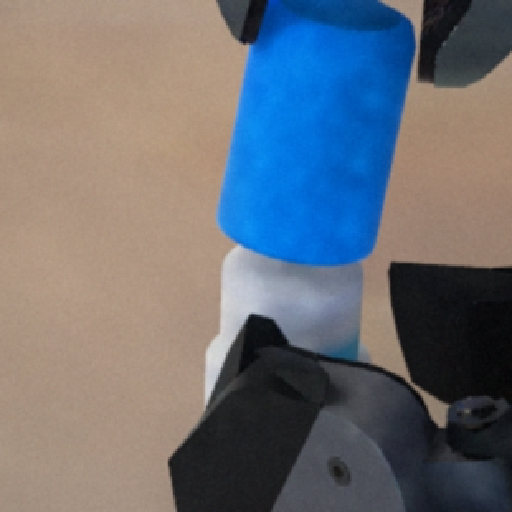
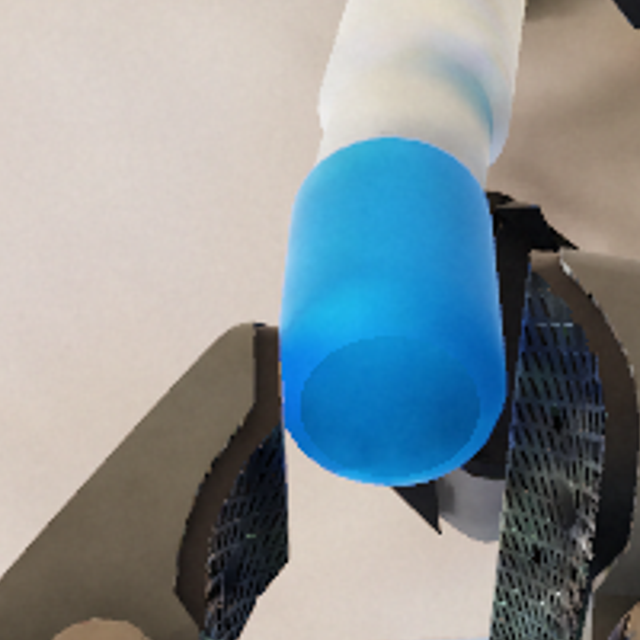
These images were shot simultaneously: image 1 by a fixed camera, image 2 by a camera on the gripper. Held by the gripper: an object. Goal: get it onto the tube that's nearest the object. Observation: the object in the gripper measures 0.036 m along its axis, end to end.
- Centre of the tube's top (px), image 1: [293, 264]
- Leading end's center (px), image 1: [295, 231]
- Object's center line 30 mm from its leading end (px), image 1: [332, 47]
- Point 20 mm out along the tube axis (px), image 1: [299, 150]
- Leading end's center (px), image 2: [390, 227]
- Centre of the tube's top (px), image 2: [396, 195]
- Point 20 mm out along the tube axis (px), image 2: [374, 301]
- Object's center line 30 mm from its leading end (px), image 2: [390, 373]
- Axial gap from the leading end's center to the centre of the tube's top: 6 mm
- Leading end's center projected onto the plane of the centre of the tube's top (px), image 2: [397, 197]
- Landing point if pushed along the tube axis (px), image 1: [293, 265]

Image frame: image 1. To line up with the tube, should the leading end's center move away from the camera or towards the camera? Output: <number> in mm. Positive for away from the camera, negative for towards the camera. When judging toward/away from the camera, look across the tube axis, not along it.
0

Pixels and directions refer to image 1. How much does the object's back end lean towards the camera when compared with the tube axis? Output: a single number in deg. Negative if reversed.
-8

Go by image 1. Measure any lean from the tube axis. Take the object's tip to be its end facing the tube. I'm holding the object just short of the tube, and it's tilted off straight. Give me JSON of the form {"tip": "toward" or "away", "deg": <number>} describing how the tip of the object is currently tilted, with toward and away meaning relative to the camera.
{"tip": "toward", "deg": 8}

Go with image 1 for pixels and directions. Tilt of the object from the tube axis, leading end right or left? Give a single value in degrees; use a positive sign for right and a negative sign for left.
-8

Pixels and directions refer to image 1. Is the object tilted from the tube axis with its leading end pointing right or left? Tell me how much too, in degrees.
Left, 8°

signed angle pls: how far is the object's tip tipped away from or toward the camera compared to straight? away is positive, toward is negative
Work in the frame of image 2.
+10°
